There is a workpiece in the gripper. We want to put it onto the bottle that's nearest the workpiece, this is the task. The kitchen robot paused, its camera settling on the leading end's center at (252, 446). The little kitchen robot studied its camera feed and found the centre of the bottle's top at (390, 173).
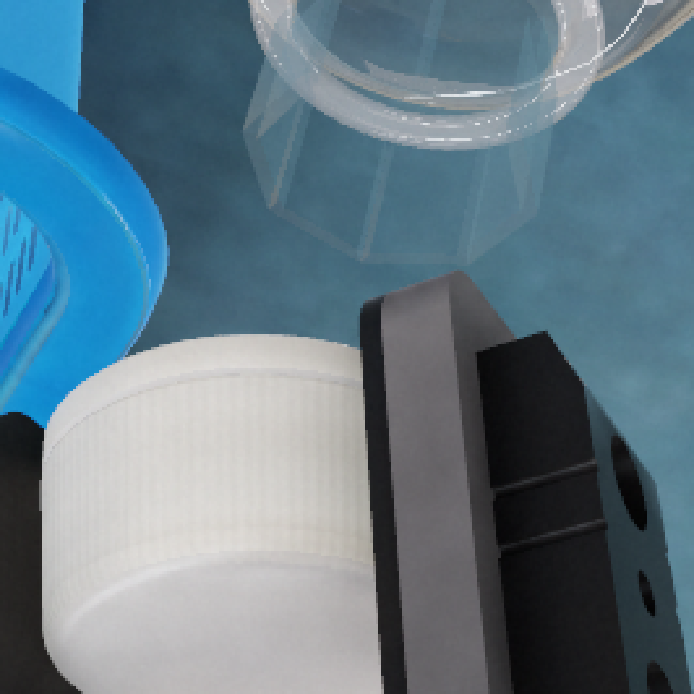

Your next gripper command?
Tilt the workpiece's back end 13.4 deg left, pivoting on its leading end. Move the workpiece 5.3 mm right. Then push it straight on.
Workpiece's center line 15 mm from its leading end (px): (253, 632)
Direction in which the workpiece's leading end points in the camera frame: [-0.02, -0.79, 0.62]
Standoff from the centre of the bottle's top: 28.4 mm
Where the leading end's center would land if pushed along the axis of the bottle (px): (327, 164)
